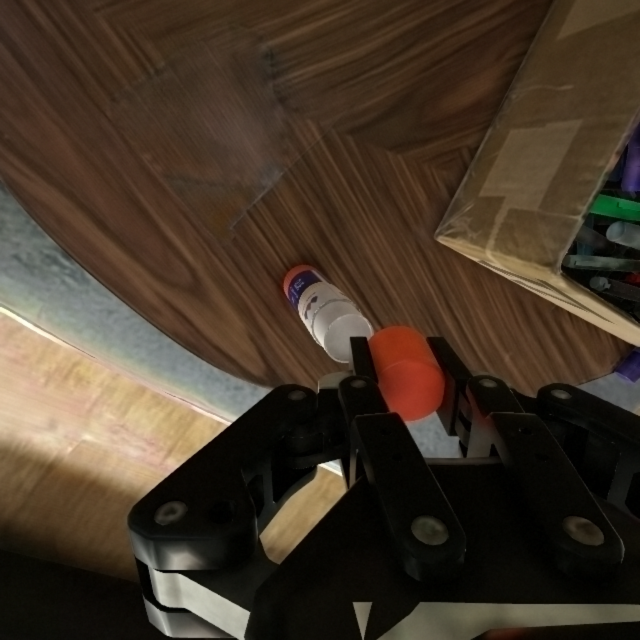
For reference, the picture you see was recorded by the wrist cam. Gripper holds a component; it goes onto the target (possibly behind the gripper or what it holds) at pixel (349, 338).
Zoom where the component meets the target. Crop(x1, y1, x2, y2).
crop(280, 250, 470, 440)
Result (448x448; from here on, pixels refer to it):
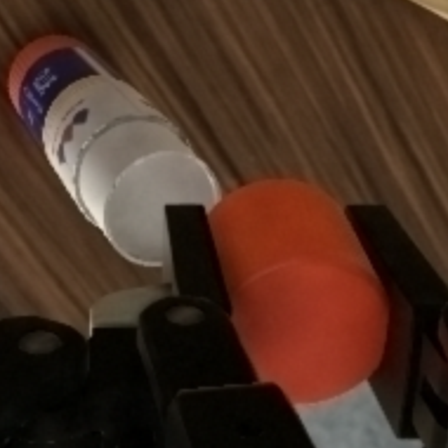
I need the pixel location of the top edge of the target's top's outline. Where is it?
(165, 150)
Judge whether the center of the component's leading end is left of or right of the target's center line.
right
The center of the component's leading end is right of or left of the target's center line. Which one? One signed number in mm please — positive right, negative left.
+11.1
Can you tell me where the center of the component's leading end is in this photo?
(272, 249)
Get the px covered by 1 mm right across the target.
5.0
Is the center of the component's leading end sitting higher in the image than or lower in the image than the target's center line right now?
higher
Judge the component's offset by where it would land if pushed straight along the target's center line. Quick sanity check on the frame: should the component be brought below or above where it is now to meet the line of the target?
Below
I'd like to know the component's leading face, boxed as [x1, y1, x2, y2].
[193, 178, 350, 315]
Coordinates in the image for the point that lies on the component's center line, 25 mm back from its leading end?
(304, 334)
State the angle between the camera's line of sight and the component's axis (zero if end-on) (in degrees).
32.1°
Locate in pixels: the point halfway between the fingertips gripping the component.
(270, 255)
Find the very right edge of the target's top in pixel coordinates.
(222, 203)
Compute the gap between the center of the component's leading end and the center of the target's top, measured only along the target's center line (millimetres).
25.2 mm
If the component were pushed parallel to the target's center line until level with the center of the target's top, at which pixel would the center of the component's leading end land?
(218, 196)
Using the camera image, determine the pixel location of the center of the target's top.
(163, 209)
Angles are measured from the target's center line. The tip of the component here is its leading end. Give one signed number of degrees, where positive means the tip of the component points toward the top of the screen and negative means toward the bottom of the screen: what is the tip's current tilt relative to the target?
5.2
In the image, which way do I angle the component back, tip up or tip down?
Tip down
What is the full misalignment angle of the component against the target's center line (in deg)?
14.0°
